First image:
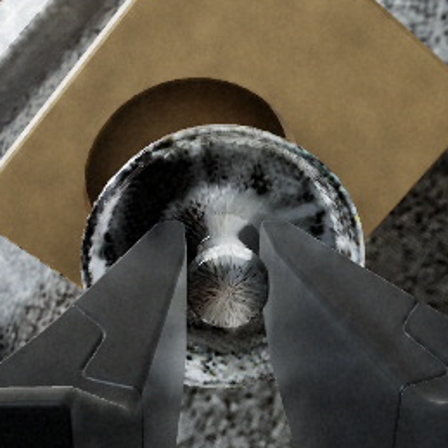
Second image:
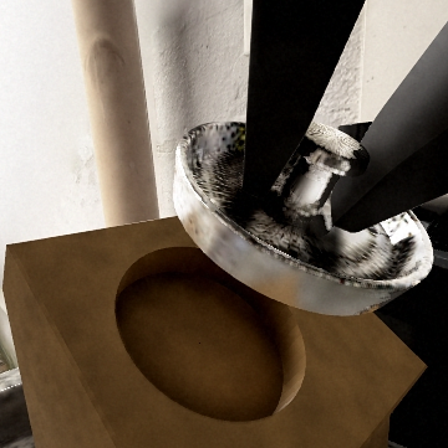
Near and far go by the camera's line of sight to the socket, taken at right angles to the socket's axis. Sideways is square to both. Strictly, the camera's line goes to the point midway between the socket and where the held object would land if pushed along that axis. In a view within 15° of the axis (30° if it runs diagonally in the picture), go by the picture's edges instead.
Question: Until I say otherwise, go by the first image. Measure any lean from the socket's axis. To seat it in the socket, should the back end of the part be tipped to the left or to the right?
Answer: right
